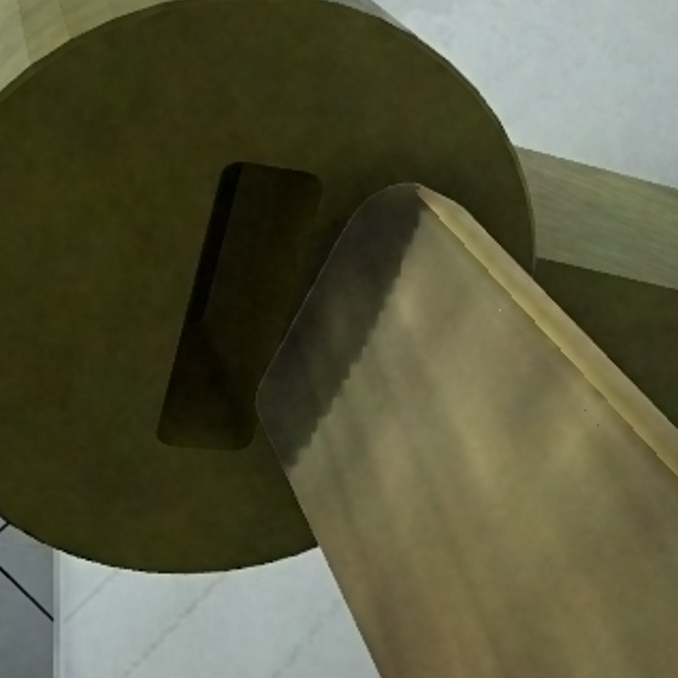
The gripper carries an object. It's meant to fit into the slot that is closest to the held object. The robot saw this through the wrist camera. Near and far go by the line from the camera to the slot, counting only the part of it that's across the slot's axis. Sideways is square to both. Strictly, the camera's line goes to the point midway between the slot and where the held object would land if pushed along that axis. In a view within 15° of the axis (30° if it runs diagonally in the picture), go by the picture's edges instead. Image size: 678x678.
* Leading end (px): x=340, y=283
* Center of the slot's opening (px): x=237, y=313
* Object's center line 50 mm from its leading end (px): x=541, y=600
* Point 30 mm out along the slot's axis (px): x=313, y=484
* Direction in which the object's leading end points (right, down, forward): [-0.22, -0.35, 0.91]
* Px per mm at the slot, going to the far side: 8.3
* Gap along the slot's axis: 4.2 mm
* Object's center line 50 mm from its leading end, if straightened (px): x=557, y=625
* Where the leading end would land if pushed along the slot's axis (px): x=329, y=264

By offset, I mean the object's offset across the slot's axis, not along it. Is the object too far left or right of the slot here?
right

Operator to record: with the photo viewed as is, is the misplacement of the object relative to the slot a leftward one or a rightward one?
Rightward

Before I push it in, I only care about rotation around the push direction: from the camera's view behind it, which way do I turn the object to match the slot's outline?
Counterclockwise

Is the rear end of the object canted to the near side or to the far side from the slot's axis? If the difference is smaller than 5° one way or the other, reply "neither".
neither
